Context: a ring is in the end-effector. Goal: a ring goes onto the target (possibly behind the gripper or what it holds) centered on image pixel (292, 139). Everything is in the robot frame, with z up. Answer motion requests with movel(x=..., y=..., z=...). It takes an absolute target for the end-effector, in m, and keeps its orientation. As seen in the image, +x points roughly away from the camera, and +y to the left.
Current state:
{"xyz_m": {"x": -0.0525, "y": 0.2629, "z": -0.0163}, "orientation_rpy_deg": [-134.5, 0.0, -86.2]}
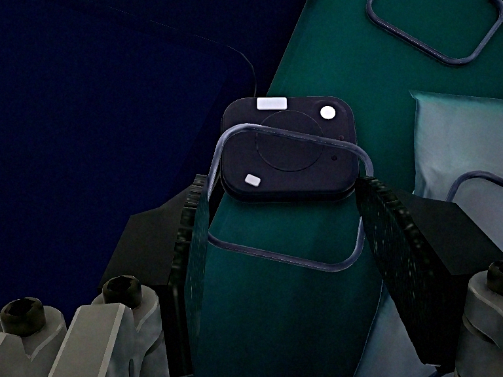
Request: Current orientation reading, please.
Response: [-134.5, 0.0, -86.2]
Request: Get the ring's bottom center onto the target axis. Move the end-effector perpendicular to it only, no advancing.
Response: movel(x=-0.0311, y=0.2608, z=-0.0163)
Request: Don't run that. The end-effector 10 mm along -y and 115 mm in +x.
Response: movel(x=0.0625, y=0.2529, z=-0.0163)
